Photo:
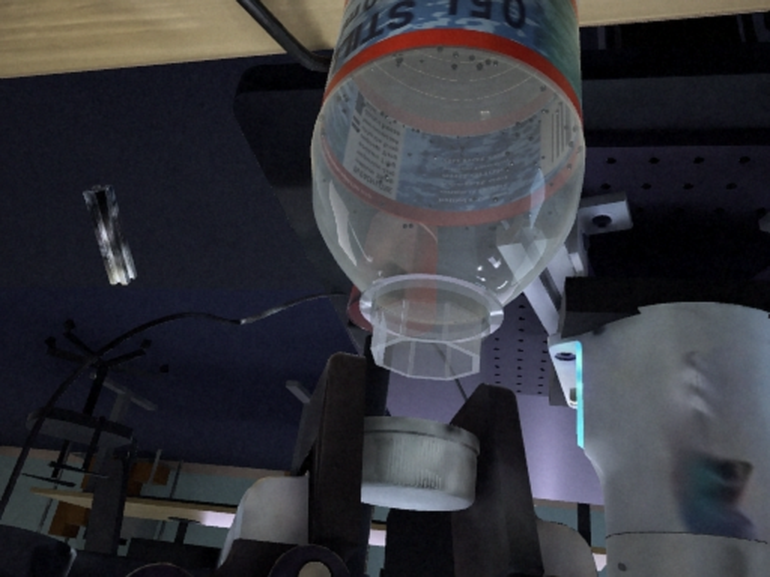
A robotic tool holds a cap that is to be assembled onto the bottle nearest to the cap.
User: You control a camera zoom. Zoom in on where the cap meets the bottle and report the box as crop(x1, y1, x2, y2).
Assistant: crop(290, 300, 520, 530)
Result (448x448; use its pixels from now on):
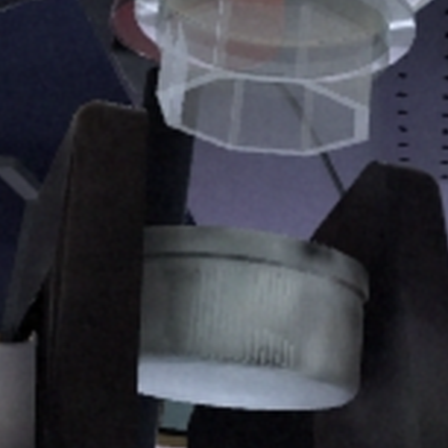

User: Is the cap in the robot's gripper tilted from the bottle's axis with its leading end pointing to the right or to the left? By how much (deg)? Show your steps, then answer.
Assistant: Leading end at (230, 265)
10 mm back along its center line: (221, 364)
If it were straight, that would be at (219, 364)
The difference has a component of 2.2 px to the right
At about 10.0 px/mm, that's 2.2 / 10.0 = 0.2 mm
Its back end leans asin(0.2 / 10) = 1° that way, so its leading end points to the left
=> Left, 1 degree

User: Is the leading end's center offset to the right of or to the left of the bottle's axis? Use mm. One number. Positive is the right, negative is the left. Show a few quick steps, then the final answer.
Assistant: Leading end at (230, 265), bottle at (263, 117)
Gap along the axis ≈ 14.4 mm
Pushed straight on, it lands at (244, 135)
Its miss has a component of 17.5 px to the left
Scale that way ≈ 9.33 px/mm
Offset = 17.5 / 9.33 = 1.9 mm
=> -1.9

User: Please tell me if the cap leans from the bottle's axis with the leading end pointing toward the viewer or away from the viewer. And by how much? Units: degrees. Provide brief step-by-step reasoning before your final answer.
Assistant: If it were straight, the cap would be seen about 76° from end-on
It's seen about 76° from end-on
Its back end leans 76 - 76 = 0°
=> 0 degrees

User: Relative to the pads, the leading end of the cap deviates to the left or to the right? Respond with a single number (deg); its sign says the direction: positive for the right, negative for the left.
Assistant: 0

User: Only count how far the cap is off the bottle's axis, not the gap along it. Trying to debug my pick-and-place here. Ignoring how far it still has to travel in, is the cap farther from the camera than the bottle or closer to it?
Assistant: Farther

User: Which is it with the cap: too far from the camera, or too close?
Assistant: Too far from the camera, 6.2 mm.
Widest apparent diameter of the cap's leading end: 276 px
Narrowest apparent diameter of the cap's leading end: 70 px
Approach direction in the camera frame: [0.13, -0.88, 0.47]
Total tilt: 1 degree
